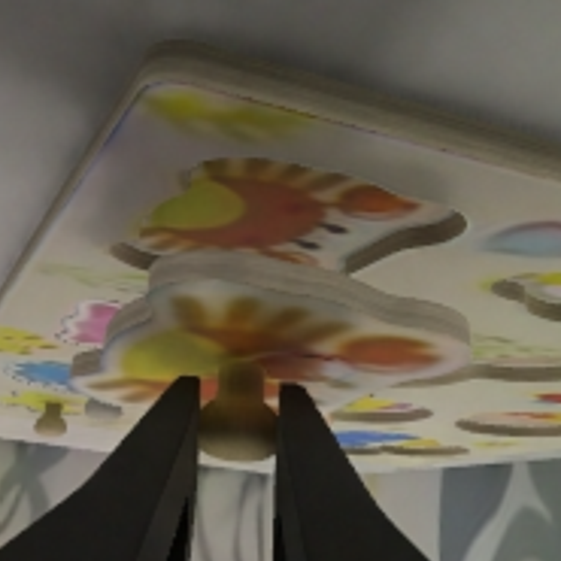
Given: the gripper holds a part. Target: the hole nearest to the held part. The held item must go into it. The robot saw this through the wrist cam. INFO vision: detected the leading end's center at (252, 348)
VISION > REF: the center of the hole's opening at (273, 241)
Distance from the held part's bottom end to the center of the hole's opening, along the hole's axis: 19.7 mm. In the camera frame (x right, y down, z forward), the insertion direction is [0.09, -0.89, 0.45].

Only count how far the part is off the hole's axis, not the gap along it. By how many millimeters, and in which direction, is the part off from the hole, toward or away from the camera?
9.9 mm toward the camera
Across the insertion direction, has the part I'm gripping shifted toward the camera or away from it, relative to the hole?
It has shifted toward the camera.
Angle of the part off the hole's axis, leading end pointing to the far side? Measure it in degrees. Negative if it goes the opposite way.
7
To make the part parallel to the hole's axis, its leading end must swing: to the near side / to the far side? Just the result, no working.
near side
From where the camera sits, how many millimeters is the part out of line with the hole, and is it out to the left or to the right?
2.1 mm, to the left
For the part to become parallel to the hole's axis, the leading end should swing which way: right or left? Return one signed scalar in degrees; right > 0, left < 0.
1
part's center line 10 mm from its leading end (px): (248, 419)
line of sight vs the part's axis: 71°
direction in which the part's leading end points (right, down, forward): [0.09, -0.82, 0.56]
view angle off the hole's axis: 71°
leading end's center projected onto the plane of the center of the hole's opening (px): (262, 219)
